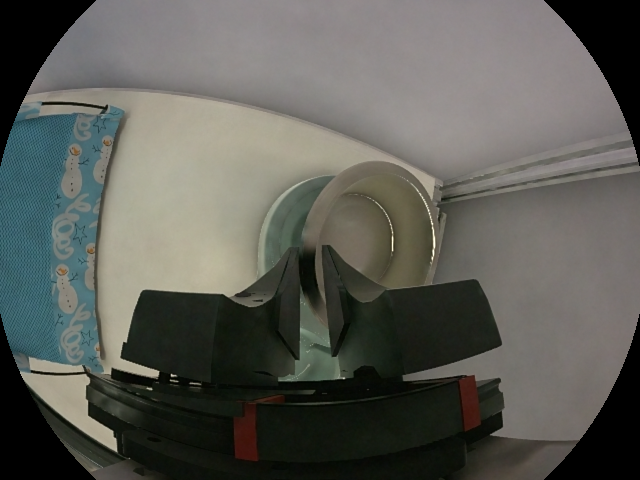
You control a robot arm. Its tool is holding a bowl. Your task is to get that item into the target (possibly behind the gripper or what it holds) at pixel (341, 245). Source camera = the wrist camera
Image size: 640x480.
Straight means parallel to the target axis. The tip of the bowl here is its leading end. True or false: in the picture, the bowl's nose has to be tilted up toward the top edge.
False

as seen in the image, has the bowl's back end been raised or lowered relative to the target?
it's been lowered.

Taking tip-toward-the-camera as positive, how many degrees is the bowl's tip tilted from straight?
14 degrees
